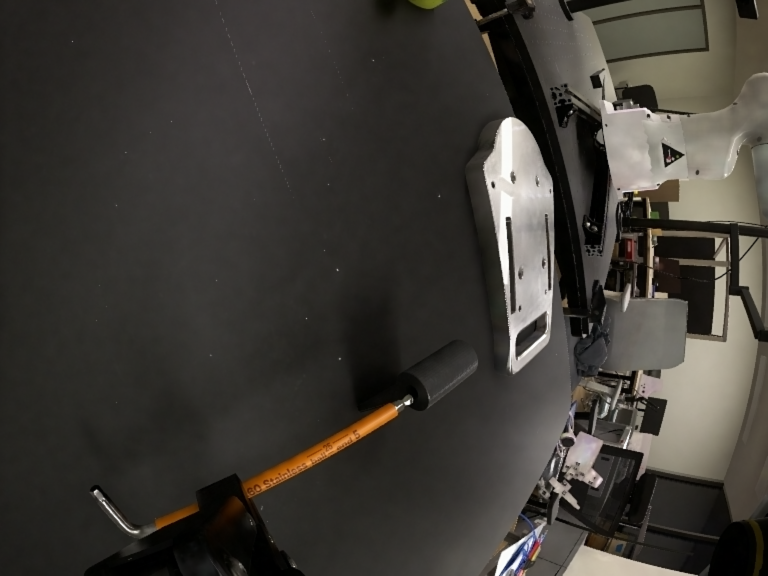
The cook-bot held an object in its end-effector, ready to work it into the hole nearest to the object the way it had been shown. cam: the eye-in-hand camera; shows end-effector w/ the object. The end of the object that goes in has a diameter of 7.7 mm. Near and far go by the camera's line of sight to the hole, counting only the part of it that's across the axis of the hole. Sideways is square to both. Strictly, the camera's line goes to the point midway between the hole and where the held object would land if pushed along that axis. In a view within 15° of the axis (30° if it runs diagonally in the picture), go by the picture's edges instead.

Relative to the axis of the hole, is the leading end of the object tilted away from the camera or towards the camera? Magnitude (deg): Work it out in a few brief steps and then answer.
If it were straight, the object would be seen about 56° from end-on
It's seen about 65° from end-on
Its back end leans 65 - 56 = 9° away from the camera, so its leading end points towards the camera
So: Towards, 9°
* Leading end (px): (411, 397)
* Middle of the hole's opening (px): (411, 392)
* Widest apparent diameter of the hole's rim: 16 px
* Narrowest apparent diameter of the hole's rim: 10 px
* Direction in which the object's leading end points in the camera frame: [0.80, -0.34, 0.50]
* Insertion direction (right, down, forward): [0.73, -0.27, 0.63]
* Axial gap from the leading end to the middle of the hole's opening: 2.4 mm
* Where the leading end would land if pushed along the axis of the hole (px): (414, 395)
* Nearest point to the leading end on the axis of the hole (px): (408, 394)
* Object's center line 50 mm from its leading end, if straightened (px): (333, 447)
